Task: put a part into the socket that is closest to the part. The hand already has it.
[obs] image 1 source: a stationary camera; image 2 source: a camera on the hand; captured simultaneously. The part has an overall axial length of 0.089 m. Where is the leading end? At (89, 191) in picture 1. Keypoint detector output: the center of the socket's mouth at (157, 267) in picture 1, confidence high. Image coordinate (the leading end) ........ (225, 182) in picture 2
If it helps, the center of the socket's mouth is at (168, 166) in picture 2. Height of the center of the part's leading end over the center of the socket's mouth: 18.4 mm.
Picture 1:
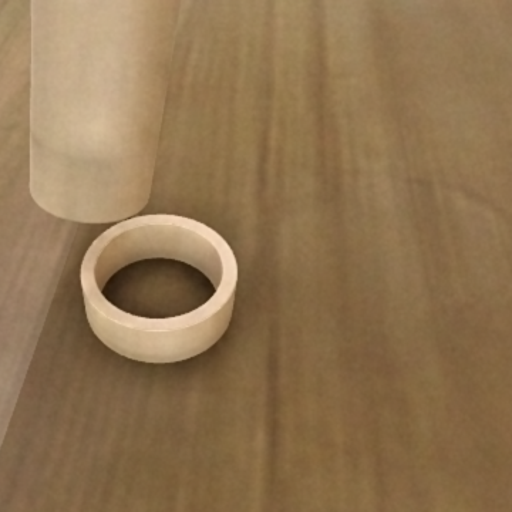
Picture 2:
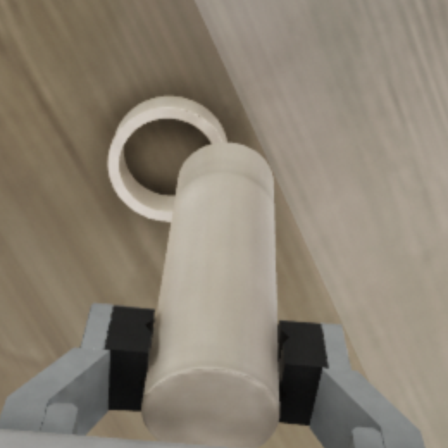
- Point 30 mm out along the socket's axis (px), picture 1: (157, 176)
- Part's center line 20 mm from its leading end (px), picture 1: (95, 115)
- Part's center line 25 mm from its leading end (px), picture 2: (223, 231)
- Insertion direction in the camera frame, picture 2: [0.00, -0.38, 0.93]
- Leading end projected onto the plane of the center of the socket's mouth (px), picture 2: (225, 161)
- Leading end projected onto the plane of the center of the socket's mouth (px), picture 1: (96, 242)

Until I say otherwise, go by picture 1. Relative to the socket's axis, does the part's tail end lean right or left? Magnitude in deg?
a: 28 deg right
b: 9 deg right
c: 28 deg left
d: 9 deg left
b

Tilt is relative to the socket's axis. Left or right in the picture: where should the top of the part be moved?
Left

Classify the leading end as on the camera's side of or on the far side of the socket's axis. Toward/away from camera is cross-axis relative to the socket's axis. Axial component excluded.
Far side

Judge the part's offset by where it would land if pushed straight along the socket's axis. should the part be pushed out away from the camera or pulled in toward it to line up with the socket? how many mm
pulled in toward the camera, 10 mm

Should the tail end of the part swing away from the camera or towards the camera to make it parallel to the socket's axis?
Towards

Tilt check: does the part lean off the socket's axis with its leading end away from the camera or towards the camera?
Towards
